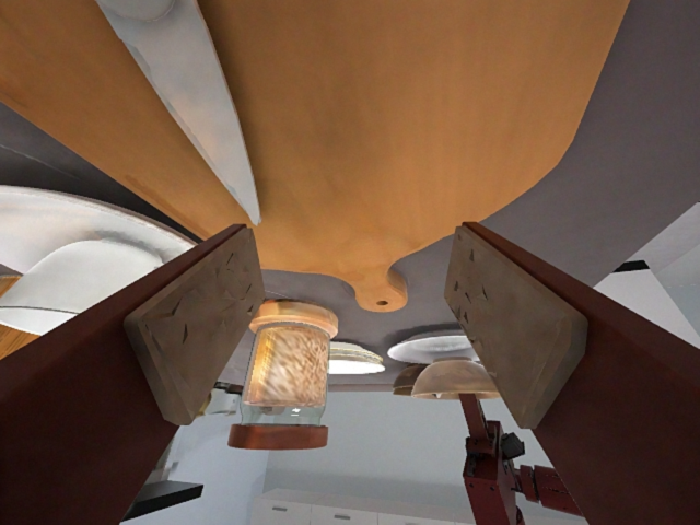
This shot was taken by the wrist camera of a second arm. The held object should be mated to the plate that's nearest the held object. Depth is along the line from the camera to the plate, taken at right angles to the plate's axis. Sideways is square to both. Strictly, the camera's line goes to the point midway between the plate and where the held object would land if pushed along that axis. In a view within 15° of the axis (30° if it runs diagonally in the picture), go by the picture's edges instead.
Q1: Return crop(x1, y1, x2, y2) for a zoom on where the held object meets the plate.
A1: crop(320, 230, 550, 460)
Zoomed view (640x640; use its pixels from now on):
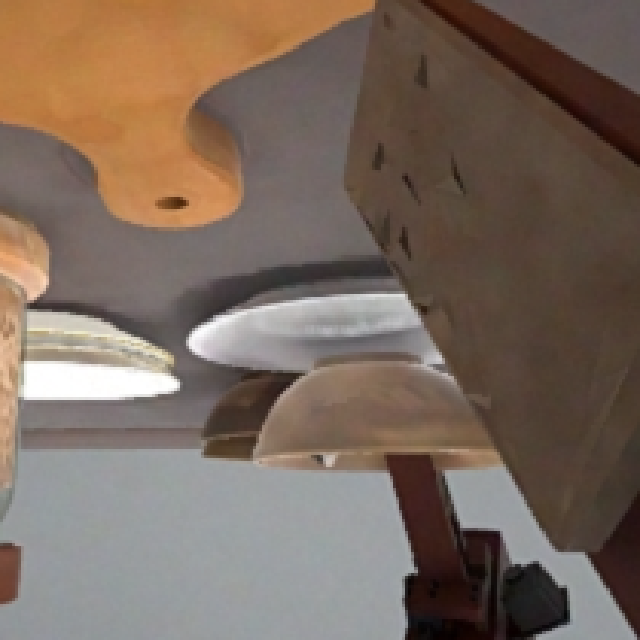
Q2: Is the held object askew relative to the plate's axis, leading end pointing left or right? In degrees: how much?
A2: 0°
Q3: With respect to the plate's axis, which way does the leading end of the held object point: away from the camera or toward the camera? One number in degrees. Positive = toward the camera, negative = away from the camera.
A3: 0
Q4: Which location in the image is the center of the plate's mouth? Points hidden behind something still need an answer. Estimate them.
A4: (351,341)
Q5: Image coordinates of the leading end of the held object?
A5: (365,362)
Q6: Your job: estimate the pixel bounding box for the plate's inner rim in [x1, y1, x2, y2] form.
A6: [193, 297, 532, 371]
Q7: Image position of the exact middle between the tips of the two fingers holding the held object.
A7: (408,448)
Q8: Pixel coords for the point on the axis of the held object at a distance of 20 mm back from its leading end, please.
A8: (373,402)
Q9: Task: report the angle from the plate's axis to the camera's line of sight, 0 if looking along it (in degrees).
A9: 78
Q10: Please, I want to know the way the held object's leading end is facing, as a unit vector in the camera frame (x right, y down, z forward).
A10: [0.02, -0.84, 0.54]
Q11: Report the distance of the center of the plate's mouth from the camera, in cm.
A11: 42.1 cm
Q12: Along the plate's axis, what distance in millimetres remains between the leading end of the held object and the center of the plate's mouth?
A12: 8.5 mm
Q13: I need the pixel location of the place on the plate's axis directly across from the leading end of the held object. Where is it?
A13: (354,358)
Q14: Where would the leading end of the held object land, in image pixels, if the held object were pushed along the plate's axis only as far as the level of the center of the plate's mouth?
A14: (362,346)
